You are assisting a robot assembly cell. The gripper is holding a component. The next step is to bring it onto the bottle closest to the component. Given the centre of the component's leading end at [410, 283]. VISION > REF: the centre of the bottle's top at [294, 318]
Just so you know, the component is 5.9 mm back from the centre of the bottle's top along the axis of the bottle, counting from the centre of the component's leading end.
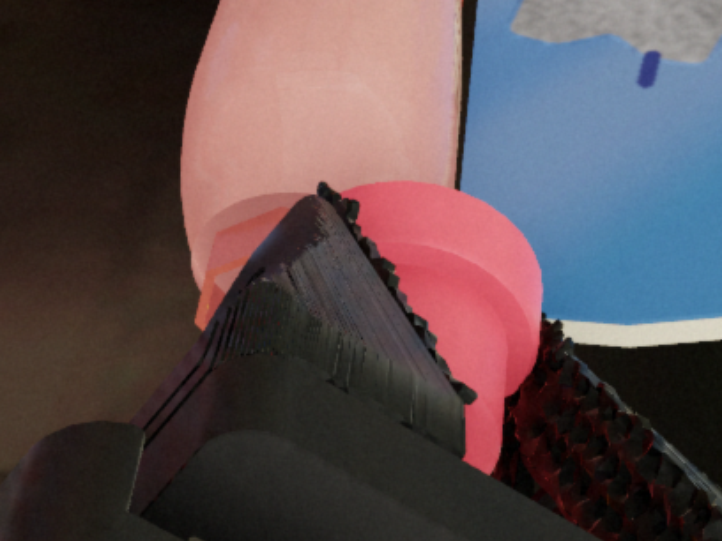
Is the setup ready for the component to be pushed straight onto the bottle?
No. Swing the component's tail end 4.9° to the far side, pivoting on its leading end. Move the component 15.7 mm left and 18.3 mm to the far side. Then guide it straight on.

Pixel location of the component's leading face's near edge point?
[430, 183]

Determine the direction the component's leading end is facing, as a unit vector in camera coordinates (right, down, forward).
[0.06, -0.49, 0.87]

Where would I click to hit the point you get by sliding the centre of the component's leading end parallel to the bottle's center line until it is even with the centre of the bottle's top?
[414, 251]

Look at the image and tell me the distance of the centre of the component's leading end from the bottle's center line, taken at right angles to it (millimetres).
24.1 mm
